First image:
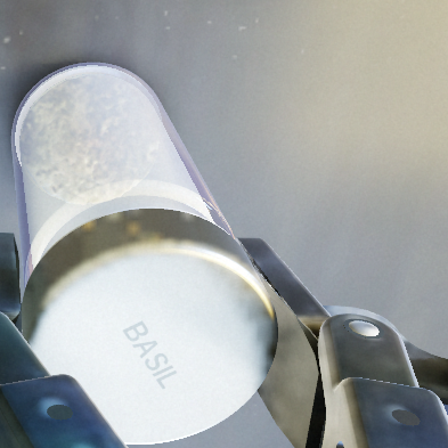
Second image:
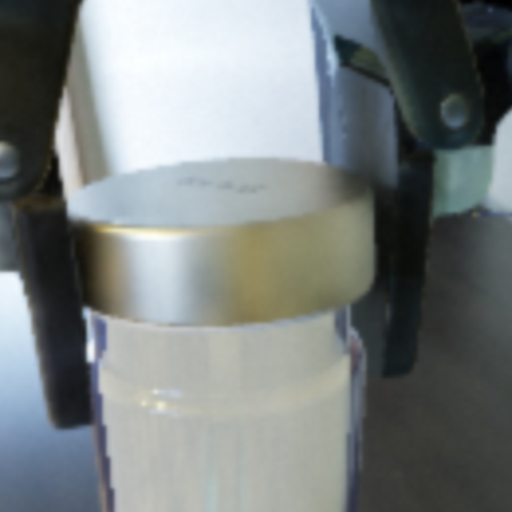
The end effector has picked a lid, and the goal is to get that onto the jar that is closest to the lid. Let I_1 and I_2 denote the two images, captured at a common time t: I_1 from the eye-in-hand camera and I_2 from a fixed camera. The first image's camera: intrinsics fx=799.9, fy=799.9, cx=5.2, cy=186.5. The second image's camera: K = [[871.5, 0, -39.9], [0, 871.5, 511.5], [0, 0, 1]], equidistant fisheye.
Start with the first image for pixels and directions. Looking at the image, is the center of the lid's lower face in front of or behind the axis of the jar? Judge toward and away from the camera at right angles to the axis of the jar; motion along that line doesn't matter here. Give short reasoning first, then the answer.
The first image: leading end at (138, 307), jar at (132, 281)
The second image: leading end at (224, 276), jar at (222, 337)
Let g be the gap along the axis, d the offset away from the first image's camera, and s the offset to the right in the first image
s ≈ -0.5 mm
In the first image it looks 5.0 mm out along the axis: 0.58 g + 0.81 d = 5.0
In the second image it looks 9.0 mm out along the axis: 0.92 g + 0.32 d - 0.23 s = 9.0
Solving: g = 10.0 mm, d = -1.0 mm
Final answer: In front
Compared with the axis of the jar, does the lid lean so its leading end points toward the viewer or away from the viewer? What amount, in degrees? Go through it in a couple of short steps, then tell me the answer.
If it were straight, the lid would be seen about 37° from end-on
It's seen about 38° from end-on
Its rear end leans 38 - 37 = 1° away from the viewer, so its leading end points toward the viewer
Final answer: Toward, 1 degree
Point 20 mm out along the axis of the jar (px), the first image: (152, 344)
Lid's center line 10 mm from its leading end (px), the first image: (148, 341)
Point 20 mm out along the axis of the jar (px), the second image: (211, 211)
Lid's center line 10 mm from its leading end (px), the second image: (217, 211)
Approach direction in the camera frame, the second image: [0.19, 0.82, 0.53]
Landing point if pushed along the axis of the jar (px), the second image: (228, 339)
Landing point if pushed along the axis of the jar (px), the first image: (129, 277)
